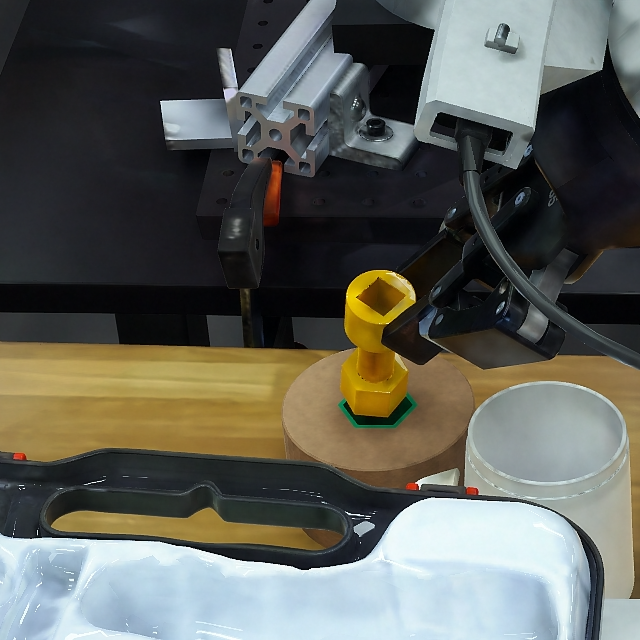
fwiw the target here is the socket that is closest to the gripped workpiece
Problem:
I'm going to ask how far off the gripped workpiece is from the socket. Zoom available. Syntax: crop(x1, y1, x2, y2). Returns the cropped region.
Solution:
crop(300, 210, 550, 460)
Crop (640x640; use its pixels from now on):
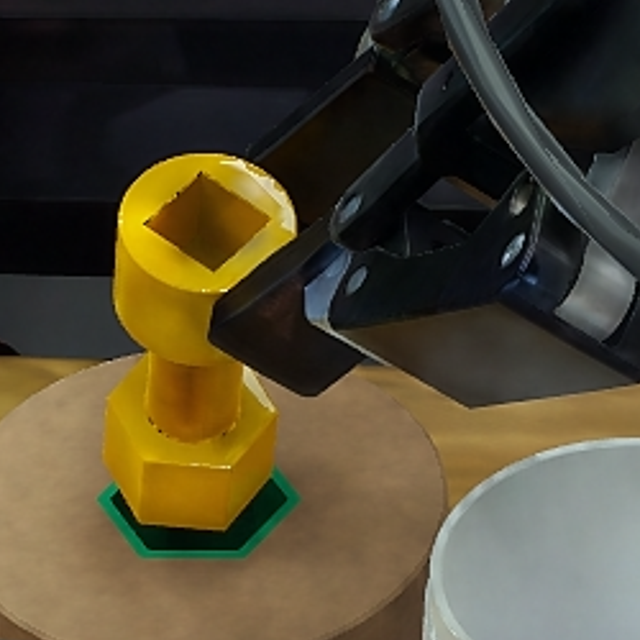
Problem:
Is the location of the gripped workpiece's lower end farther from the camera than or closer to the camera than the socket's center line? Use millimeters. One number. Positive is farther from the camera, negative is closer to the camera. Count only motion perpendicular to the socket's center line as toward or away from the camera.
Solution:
0.2
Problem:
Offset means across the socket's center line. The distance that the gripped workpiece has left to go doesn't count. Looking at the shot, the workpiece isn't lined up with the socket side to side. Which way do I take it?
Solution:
Right
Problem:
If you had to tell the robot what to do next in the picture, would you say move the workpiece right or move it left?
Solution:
I'd say move it right.
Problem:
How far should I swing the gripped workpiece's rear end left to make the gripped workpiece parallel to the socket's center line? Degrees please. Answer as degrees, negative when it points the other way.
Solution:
6
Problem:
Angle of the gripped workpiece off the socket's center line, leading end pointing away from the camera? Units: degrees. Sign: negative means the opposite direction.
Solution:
14
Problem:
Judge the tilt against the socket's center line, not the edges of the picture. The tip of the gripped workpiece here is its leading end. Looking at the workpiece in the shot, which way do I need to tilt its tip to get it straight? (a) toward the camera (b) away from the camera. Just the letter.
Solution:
a
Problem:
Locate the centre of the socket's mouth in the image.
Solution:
x=199, y=499
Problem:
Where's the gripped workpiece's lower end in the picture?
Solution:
x=187, y=468
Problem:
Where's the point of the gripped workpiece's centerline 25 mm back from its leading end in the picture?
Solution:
x=195, y=378
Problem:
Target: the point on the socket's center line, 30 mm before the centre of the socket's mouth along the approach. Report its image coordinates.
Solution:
x=188, y=361
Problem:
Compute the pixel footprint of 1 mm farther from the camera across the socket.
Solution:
3.8
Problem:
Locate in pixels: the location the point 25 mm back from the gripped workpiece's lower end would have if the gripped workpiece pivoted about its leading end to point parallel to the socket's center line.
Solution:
x=178, y=352
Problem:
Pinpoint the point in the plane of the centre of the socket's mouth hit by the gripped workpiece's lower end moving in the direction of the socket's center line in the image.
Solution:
x=190, y=498
